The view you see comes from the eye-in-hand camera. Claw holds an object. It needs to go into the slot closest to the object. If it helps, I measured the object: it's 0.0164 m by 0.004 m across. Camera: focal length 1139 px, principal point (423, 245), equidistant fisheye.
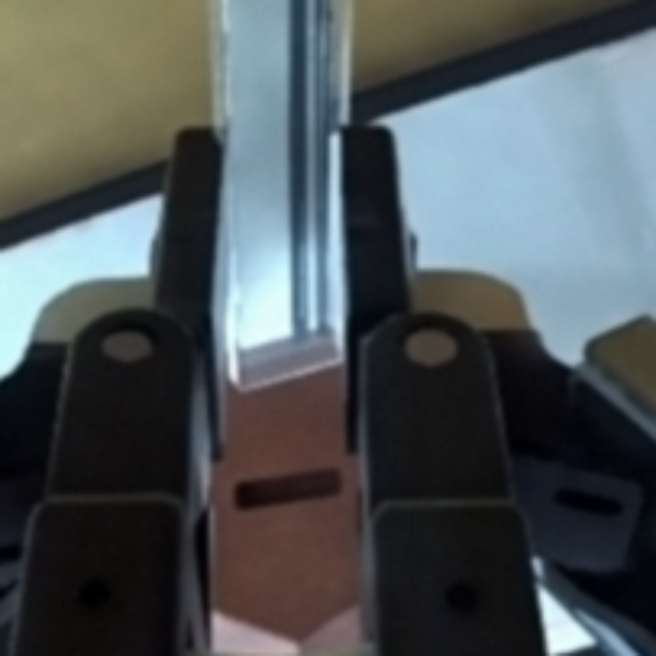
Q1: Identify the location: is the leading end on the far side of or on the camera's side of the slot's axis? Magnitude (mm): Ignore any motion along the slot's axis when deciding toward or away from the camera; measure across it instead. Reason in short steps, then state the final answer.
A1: Leading end at (287, 369), slot at (287, 489)
Gap along the axis ≈ 33.3 mm
Pushed straight in, it lands at (333, 502)
Its miss has a component of 28.4 px towards the camera
Scale that way ≈ 4.77 px/mm
Offset = 28.4 / 4.77 = 6.0 mm
Answer: 6.0 mm to the camera's side

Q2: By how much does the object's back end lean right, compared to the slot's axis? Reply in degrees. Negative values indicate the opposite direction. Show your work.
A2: Leading end at (287, 369)
50 mm back along its center line: (281, 54)
If it were straight, that would be at (194, 77)
The difference has a component of 90.7 px right
At about 8.64 px/mm, that's 90.7 / 8.64 = 10.5 mm
Its back end leans asin(10.5 / 50) = 12° that way, so its leading end points left
Answer: 12

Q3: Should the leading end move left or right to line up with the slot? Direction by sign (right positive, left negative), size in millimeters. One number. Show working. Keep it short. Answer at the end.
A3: Leading end at (287, 369), slot at (287, 489)
Gap along the axis ≈ 33.3 mm
Pushed straight in, it lands at (333, 502)
Its miss has a component of 38.4 px right
Scale that way ≈ 6.03 px/mm
Offset = 38.4 / 6.03 = 6.4 mm
Answer: -6.4

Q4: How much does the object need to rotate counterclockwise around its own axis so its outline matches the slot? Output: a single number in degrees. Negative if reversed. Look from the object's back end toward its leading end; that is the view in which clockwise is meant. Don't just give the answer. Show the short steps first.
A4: Across its leading end, its midline runs from (234, 385) to (340, 353)
Matched to the slot, that would run from (230, 370) to (345, 367)
So it's rolled about 21° counterclockwise
Answer: -21

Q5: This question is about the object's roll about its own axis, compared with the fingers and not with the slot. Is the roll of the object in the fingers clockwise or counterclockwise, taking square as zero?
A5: Counterclockwise
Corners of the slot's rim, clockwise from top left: (234, 483), (340, 466), (342, 494), (234, 511)
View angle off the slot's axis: 38°
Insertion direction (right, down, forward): [0.14, 0.74, 0.66]
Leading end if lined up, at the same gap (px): (236, 356)
